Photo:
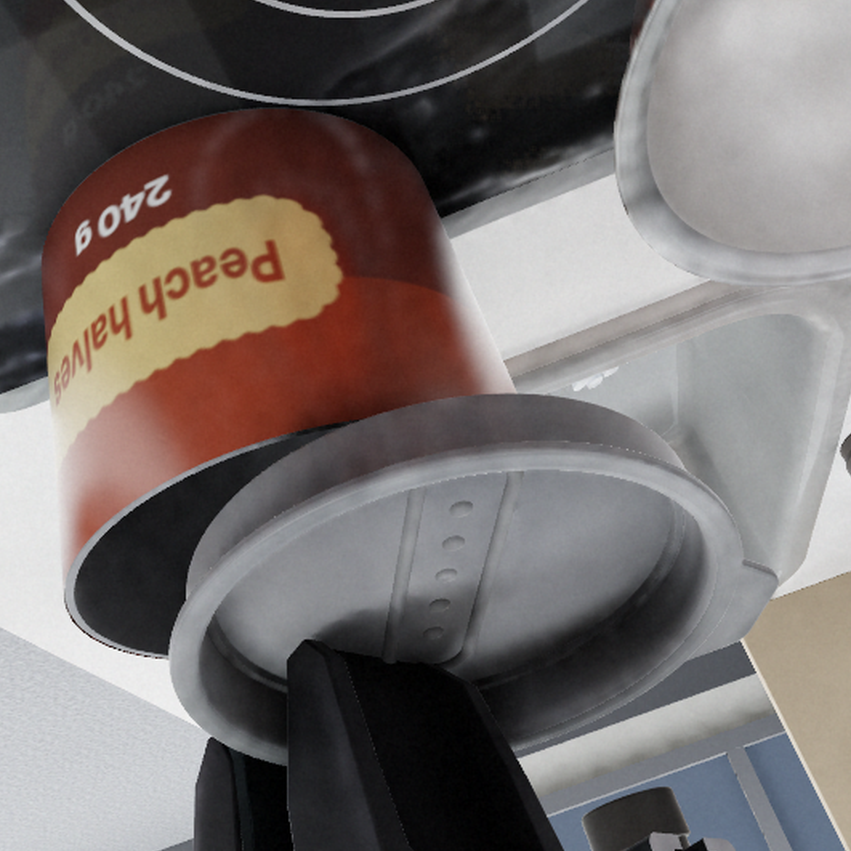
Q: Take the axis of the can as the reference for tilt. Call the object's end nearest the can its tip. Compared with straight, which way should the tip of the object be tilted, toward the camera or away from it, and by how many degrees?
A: Toward the camera, 10°

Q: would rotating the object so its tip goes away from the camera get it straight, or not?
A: no

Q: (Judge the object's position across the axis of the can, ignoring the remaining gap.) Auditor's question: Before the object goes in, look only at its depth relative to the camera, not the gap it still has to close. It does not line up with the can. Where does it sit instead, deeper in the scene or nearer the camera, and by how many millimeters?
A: Nearer the camera, 8 mm

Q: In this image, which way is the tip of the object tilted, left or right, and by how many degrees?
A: Right, 4 degrees

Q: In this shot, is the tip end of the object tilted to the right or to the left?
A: It's tilted to the right.

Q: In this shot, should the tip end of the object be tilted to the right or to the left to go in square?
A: It should be tilted to the left.

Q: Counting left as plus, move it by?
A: 15 mm

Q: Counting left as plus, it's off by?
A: -15 mm

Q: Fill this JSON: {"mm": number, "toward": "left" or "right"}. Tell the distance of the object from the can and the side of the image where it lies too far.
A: {"mm": 15, "toward": "right"}
